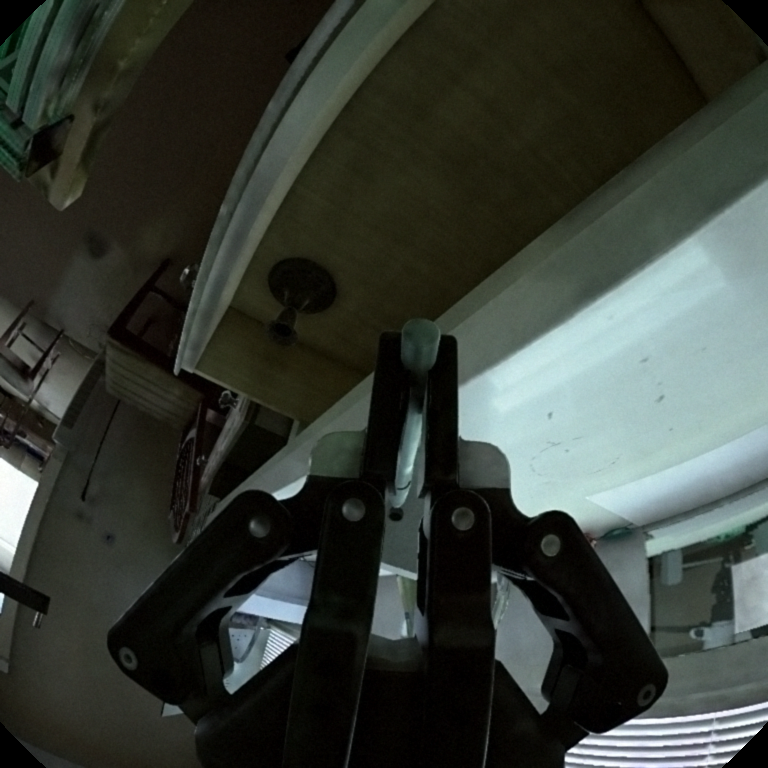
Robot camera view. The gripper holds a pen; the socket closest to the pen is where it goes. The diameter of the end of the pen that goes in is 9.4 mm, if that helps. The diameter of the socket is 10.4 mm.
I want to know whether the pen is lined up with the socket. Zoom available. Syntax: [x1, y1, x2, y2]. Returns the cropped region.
[360, 470, 460, 570]
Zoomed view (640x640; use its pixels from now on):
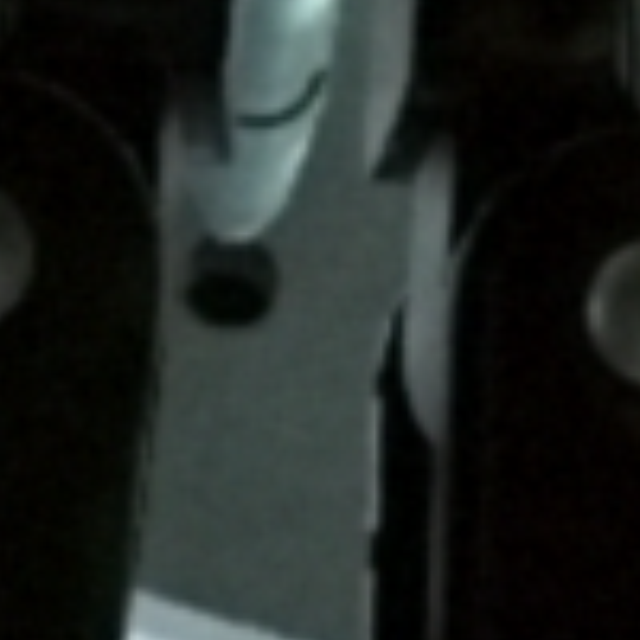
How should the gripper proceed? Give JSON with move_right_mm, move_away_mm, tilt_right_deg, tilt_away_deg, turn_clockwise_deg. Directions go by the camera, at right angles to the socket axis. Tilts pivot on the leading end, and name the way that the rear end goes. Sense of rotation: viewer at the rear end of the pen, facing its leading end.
{"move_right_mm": 0.6, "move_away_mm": -2.8, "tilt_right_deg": 0, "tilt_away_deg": 4, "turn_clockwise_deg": 0}
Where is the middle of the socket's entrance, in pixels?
(229, 280)
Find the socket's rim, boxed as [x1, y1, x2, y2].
[178, 232, 280, 328]
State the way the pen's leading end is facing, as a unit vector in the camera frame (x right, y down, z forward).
[0.00, 0.53, 0.85]
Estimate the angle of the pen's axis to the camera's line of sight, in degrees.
13°
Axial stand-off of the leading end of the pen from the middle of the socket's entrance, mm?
Hard to tell at this size: about 4 to 29 mm. A closer look would help.
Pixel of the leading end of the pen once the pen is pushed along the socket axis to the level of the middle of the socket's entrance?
(227, 253)
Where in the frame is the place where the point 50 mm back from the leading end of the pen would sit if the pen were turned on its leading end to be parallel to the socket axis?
(266, 20)
